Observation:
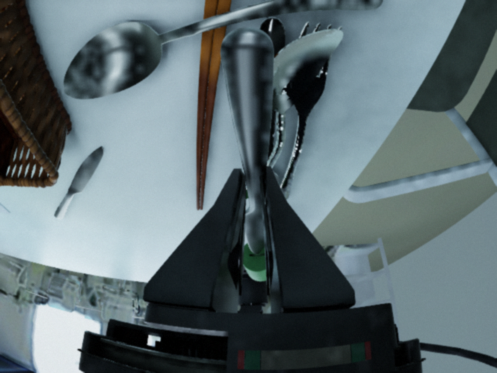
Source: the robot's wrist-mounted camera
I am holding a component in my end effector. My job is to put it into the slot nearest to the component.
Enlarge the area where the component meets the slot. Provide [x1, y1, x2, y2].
[210, 200, 310, 300]
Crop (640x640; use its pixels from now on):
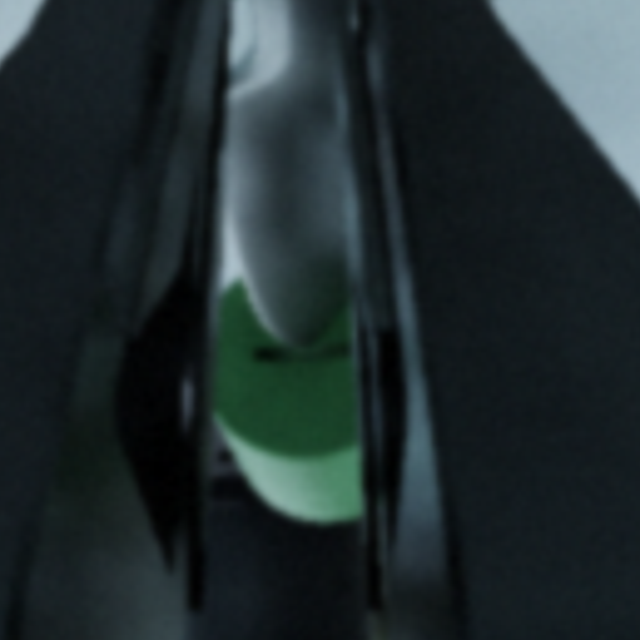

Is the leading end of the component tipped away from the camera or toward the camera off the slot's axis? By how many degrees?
away, 3°

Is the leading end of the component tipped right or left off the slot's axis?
left

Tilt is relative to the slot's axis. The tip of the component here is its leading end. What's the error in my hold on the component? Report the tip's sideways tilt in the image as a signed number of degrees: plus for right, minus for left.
-3°
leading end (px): (303, 346)
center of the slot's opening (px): (306, 352)
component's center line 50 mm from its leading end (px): (294, 243)
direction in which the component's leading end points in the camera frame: [0.06, 0.53, 0.85]
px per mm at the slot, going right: 6.1
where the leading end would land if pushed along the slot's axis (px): (305, 352)
